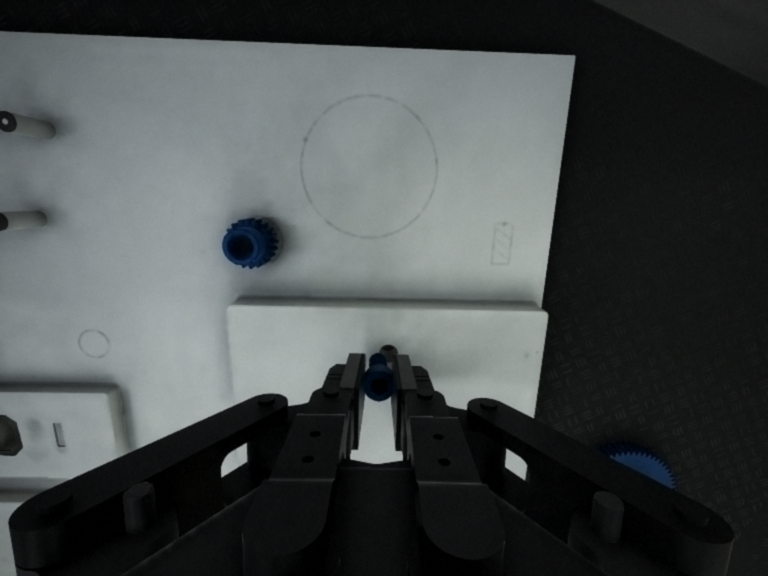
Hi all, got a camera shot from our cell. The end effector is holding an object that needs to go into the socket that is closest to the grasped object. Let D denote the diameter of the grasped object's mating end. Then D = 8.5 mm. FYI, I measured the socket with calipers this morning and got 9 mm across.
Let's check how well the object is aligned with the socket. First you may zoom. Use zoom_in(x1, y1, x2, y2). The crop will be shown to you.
zoom_in(320, 320, 420, 420)
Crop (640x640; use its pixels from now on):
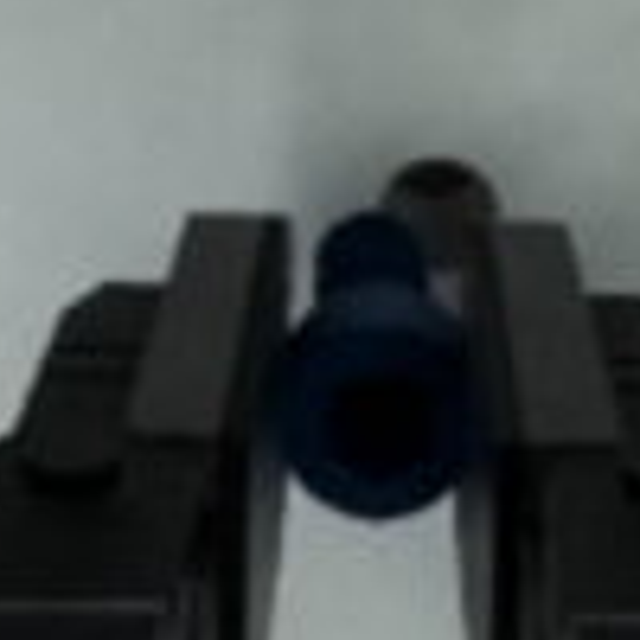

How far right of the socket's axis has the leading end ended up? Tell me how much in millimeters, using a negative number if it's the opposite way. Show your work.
Leading end at (370, 262), socket at (438, 216)
Gap along the axis ≈ 2.3 mm
Pushed straight in, it lands at (369, 249)
Its miss has a component of 69.8 px left
Scale that way ≈ 13.37 px/mm
Offset = 69.8 / 13.37 = 5.2 mm
Answer: -5.2

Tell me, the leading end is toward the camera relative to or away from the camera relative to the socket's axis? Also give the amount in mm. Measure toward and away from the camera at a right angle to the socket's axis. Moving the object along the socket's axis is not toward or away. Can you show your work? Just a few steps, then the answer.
Leading end at (370, 262), socket at (438, 216)
Gap along the axis ≈ 2.3 mm
Pushed straight in, it lands at (369, 249)
Its miss has a component of 29.1 px away from the camera
Scale that way ≈ 12.39 px/mm
Offset = 29.1 / 12.39 = 2.3 mm
Answer: away, 2.3 mm

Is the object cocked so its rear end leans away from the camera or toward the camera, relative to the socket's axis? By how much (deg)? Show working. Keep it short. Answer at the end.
Leading end at (370, 262)
20 mm back along its center line: (376, 368)
If it were straight, that would be at (372, 394)
The difference has a component of 24.9 px toward the camera
At about 13.9 px/mm, that's 24.9 / 13.9 = 1.8 mm
Its rear end leans asin(1.8 / 20) = 5° that way, so its leading end points away from the camera
Answer: toward, 5°
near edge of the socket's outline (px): (435, 160)
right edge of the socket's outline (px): (498, 213)
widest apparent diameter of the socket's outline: 121 px
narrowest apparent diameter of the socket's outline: 111 px
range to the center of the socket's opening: 17.8 cm
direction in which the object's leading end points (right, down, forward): [-0.04, -0.15, 0.99]
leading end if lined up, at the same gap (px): (439, 229)
